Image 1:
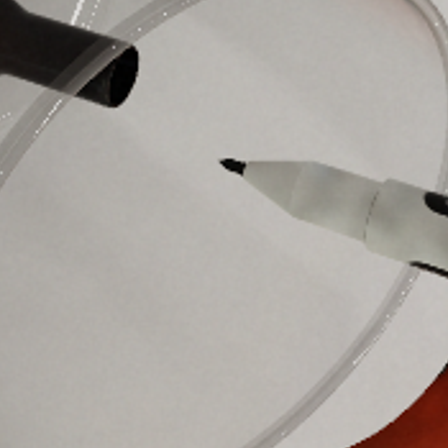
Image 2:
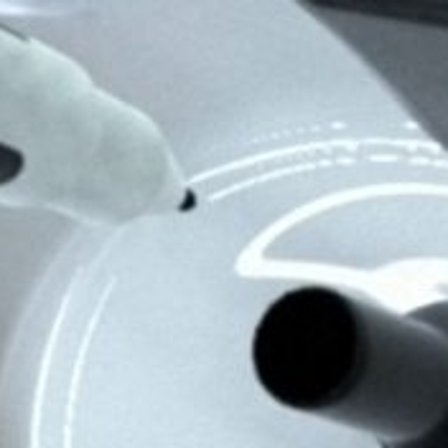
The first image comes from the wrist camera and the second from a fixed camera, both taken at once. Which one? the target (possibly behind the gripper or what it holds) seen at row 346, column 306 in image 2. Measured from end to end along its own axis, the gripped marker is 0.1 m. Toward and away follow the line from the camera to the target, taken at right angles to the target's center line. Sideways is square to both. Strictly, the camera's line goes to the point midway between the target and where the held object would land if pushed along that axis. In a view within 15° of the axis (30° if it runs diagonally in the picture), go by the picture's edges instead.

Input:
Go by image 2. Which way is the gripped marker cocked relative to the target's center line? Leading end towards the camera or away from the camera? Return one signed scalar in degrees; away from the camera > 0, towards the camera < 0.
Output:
4
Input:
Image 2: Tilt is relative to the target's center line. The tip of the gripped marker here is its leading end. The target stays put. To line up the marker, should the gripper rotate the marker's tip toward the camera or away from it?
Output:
Rotate the tip 4° toward the camera.
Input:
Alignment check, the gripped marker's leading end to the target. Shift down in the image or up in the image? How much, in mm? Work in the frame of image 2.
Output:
down, 7.1 mm
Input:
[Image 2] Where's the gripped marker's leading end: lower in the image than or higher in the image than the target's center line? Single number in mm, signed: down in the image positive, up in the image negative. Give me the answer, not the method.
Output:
-7.1
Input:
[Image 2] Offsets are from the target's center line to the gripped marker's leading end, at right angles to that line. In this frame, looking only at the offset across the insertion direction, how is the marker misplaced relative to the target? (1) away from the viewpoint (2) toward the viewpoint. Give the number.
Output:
1
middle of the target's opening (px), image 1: (123, 76)
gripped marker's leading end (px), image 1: (217, 160)
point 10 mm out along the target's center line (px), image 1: (183, 95)
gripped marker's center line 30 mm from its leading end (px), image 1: (407, 223)
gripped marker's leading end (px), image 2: (197, 205)
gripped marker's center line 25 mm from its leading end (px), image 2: (36, 131)
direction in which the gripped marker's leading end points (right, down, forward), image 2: [0.35, 0.09, 0.93]
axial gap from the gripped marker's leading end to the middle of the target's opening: 17.4 mm
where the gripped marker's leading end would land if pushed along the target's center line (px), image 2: (301, 249)
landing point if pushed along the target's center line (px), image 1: (113, 126)
